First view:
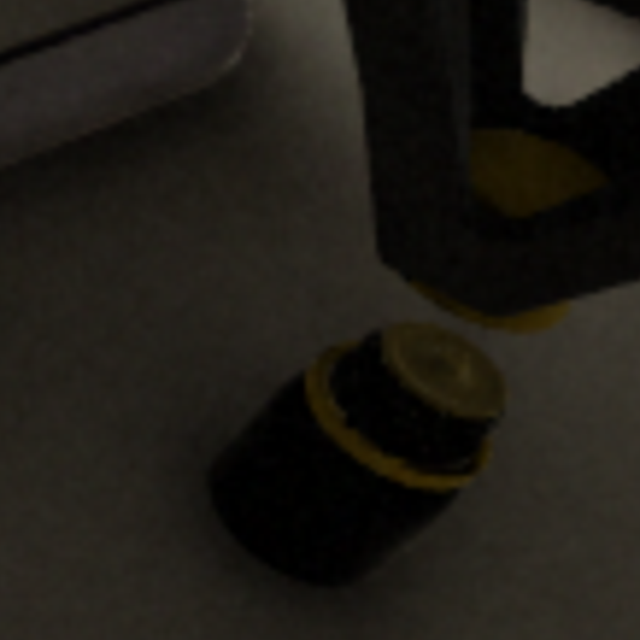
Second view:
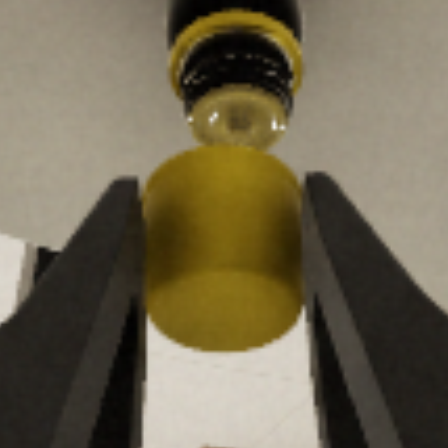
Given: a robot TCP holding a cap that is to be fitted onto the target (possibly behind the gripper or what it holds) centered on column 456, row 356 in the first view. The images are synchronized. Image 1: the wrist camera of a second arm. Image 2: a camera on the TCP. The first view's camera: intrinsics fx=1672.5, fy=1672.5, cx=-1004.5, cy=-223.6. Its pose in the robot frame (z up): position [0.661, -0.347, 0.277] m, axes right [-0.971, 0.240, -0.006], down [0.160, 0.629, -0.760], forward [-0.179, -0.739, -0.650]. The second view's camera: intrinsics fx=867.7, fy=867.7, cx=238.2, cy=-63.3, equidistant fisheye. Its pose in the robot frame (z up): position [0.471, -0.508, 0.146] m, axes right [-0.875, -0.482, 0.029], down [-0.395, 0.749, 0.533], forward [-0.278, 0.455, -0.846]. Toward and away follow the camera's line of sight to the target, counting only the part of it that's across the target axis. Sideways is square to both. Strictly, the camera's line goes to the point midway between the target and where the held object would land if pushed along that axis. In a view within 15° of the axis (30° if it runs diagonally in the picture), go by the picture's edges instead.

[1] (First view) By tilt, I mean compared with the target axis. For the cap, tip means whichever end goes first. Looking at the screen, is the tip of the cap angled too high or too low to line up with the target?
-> Too low
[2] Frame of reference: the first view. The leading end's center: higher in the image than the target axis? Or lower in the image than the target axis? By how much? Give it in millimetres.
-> higher, 6.0 mm
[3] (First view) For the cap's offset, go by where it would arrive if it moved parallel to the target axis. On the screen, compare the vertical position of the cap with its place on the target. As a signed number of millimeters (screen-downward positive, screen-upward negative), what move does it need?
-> +6.0 mm
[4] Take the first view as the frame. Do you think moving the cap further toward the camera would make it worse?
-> Yes
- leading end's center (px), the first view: (470, 265)
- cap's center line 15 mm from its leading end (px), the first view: (525, 199)
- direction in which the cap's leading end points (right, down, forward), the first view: [0.04, 0.78, 0.62]
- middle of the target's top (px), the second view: (239, 137)
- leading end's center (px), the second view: (222, 201)
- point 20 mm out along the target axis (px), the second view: (243, 238)
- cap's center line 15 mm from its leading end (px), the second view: (224, 288)
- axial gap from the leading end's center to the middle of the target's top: 18.7 mm
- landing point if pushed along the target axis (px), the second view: (220, 107)
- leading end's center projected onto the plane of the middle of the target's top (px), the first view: (399, 337)
